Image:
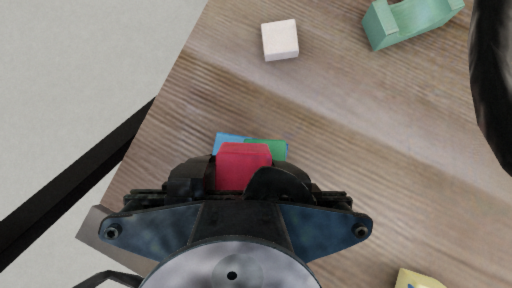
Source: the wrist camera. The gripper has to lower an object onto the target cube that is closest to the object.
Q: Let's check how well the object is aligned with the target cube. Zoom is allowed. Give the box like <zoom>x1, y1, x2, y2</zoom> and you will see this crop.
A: <zoom>200, 100, 320, 220</zoom>
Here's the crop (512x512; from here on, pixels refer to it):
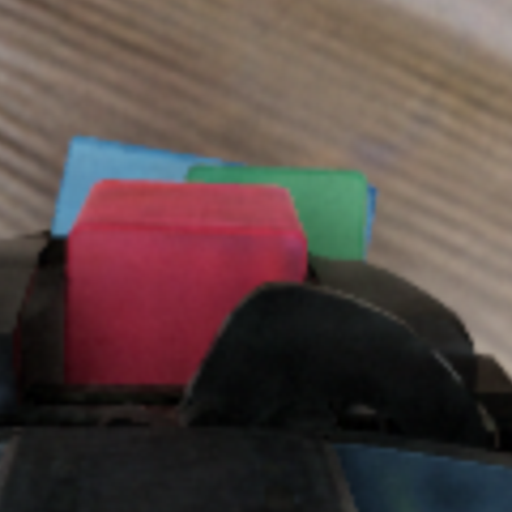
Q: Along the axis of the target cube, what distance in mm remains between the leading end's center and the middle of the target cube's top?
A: Unclear when looking along the axis: roughly 0 to 14 mm. A look from the side would settle it.
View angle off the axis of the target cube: 4°
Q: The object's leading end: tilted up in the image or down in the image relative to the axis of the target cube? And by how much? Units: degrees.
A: 15° up
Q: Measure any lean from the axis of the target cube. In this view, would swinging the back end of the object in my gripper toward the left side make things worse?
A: No
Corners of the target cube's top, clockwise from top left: (183, 161), (369, 168), (361, 358), (173, 348)
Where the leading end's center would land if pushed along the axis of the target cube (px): (193, 278)
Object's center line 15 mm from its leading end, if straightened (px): (168, 280)
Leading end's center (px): (185, 279)
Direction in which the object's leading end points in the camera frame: [-0.05, -0.19, 0.98]
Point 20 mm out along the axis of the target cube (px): (260, 257)
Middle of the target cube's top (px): (271, 258)
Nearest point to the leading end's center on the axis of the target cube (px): (266, 258)
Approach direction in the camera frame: [0.11, 0.07, 0.99]
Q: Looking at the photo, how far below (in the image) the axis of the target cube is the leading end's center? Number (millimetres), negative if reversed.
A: 3.1
